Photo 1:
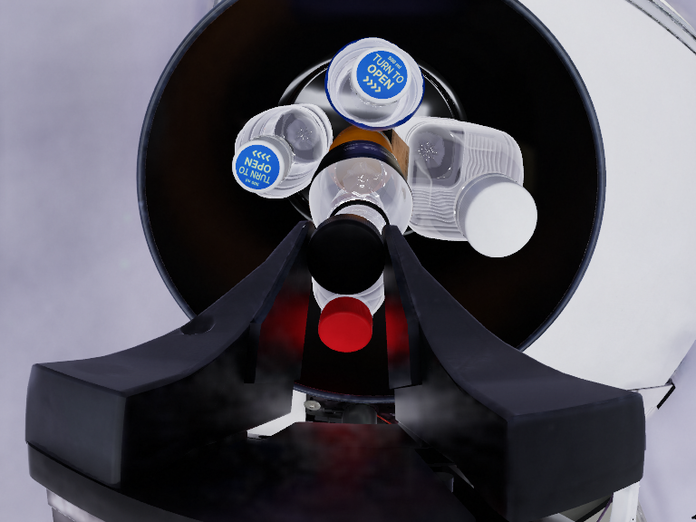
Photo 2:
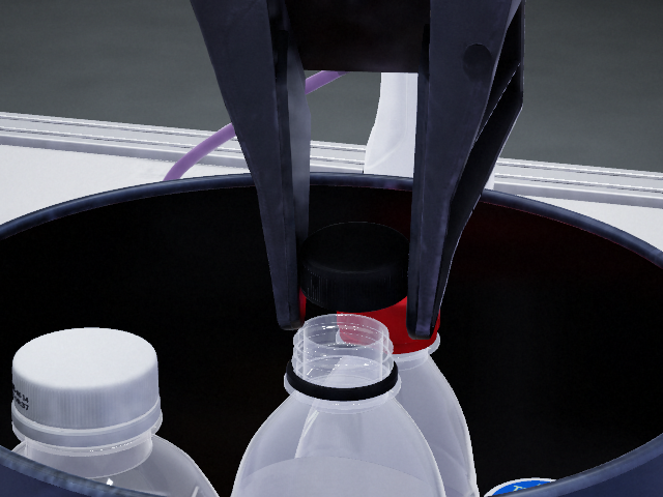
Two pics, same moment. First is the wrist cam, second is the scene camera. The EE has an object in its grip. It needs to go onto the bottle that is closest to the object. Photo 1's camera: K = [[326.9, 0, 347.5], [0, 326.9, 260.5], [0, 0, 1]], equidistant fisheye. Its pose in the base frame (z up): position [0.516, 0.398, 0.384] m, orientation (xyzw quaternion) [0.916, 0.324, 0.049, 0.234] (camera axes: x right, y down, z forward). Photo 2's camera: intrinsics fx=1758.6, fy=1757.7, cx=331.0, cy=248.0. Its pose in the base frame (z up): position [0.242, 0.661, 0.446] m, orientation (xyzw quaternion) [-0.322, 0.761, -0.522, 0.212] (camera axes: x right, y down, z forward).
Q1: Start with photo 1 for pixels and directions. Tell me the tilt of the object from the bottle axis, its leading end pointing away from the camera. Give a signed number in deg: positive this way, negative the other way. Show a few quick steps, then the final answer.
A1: Leading end at [346, 250]
10 mm back along its center line: [345, 258]
If it were straight, that would be at [345, 261]
The difference has a component of 3.4 px closer to the camera
At about 2.39 px/mm, that's 3.4 / 2.39 = 1.4 mm
Its rear end leans asin(1.4 / 10) = 8° that way, so its leading end points farther from the camera
=> 8
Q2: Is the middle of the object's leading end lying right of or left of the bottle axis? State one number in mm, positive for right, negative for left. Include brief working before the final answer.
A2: Leading end at [346, 250], bottle at [357, 241]
Gap along the axis ≈ 15.2 mm
Pushed straight on, it lands at [349, 235]
Its miss has a component of 8.8 px left
Scale that way ≈ 2.26 px/mm
Offset = 8.8 / 2.26 = 3.9 mm
=> -3.9
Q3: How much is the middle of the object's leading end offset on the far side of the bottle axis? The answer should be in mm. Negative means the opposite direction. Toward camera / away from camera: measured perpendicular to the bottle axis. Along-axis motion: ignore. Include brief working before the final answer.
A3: Photo 1: leading end at [346, 250], bottle at [357, 241]
Photo 2: leading end at [356, 284], bottle at [343, 330]
Let g be the gap along the axis, d the offset away from photo 1's camera, and s the offset to the right in photo 1
s ≈ -3.9 mm
In photo 1 it looks 3.9 mm out along the axis: 0.41 g + 0.91 d + 0.03 s = 3.9
In photo 2 it looks 12.6 mm out along the axis: 0.91 g + 0.4 d + 0.09 s = 12.6
Solving: g = 15.3 mm, d = -2.5 mm
=> -2.5
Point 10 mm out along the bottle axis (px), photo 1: [356, 251]
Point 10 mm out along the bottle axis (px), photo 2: [343, 297]
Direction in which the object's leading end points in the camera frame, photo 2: [0.03, 0.87, 0.49]
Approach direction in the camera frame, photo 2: [-0.01, 0.93, 0.36]
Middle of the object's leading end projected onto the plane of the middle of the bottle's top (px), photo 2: [355, 335]
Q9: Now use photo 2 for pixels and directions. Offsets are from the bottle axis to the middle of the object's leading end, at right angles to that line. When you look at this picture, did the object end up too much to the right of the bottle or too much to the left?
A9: right
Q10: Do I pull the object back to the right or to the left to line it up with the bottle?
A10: left
